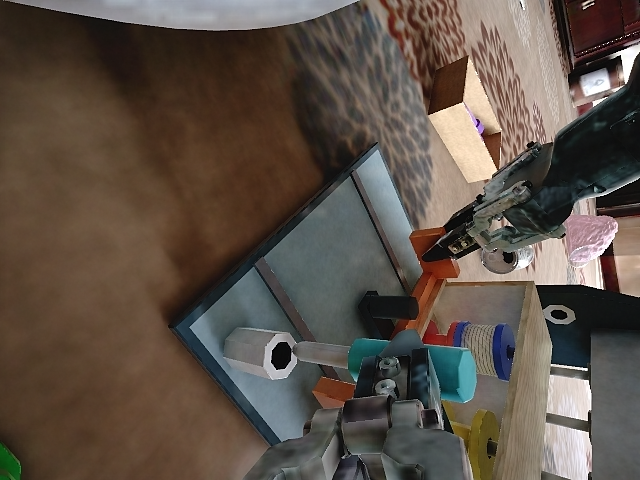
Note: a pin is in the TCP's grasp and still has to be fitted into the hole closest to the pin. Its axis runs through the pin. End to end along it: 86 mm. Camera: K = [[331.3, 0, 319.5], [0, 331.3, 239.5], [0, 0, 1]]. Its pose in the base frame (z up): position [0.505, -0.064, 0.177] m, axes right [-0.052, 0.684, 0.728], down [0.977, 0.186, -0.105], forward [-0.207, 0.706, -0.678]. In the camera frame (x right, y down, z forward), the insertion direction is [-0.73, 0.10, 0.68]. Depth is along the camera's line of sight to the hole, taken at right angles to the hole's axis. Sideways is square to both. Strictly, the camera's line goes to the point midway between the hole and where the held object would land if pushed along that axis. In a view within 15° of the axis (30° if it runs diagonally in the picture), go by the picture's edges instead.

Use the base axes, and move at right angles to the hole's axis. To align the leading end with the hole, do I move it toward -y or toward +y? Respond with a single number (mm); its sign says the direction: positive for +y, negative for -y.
-6.7
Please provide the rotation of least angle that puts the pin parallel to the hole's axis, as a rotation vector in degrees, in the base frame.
[0, 1, 0]
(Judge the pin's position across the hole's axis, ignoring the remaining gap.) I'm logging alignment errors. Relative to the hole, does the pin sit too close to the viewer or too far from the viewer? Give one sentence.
It sits too far from the viewer.
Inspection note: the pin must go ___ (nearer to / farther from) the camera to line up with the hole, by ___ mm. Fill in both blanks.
Nearer to, 6.1 mm
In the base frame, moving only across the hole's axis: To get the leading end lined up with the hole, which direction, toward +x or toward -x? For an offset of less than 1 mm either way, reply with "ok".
+x
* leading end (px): (295, 349)
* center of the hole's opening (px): (281, 355)
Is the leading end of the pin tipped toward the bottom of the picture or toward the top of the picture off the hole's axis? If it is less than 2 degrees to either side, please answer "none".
none
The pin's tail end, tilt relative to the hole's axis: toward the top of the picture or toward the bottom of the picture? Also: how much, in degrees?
up, 1.1 degrees
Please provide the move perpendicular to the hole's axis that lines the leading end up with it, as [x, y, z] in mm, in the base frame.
[2.9, -6.7, 0.0]
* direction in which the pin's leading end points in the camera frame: [-0.73, 0.12, 0.67]
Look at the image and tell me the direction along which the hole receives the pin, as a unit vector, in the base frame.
[0.00, 0.00, -1.00]
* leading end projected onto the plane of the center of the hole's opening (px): (292, 349)
